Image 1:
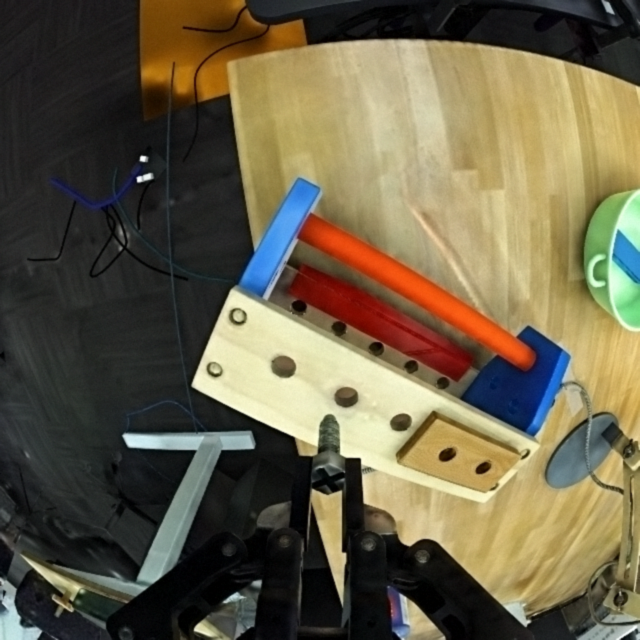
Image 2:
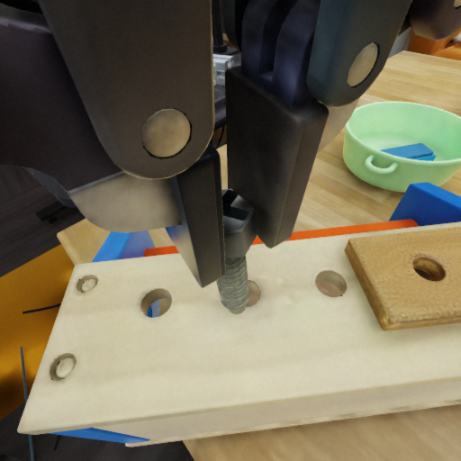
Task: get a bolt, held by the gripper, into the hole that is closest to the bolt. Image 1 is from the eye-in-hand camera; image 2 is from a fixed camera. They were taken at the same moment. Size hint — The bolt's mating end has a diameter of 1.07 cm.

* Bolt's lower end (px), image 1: [329, 419]
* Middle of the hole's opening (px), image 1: [346, 397]
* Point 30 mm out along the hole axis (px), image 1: [348, 429]
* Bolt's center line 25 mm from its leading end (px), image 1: [329, 445]
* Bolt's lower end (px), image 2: [236, 306]
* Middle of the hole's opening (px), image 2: [244, 292]
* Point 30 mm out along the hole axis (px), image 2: [244, 253]
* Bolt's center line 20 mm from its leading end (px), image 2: [231, 277]
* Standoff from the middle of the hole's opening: 10.8 mm
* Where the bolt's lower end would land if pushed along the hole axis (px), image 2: [237, 317]
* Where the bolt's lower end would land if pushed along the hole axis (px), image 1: [329, 408]
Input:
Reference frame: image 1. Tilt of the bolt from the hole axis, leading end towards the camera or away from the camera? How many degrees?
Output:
5° away
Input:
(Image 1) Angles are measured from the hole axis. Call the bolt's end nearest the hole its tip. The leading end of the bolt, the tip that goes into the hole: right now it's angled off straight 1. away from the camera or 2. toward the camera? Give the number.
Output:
1
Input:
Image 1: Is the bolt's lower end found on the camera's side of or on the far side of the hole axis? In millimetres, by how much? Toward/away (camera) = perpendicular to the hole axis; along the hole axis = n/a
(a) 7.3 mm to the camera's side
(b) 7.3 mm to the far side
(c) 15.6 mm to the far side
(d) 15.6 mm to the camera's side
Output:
b
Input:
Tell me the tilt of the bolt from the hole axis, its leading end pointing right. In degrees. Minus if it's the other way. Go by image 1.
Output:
0
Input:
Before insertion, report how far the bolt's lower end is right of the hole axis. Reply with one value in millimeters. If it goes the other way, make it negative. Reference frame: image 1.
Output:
-10.0
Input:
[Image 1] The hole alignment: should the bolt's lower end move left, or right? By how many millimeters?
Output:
10.0 mm right
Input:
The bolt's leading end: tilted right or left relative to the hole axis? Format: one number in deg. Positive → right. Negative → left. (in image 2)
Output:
3
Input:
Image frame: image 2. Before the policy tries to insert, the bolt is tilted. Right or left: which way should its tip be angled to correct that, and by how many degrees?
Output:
Left, 3 degrees
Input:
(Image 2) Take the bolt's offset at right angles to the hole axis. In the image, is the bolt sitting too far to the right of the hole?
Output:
No
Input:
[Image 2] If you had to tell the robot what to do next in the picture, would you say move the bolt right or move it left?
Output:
I'd say move it right.
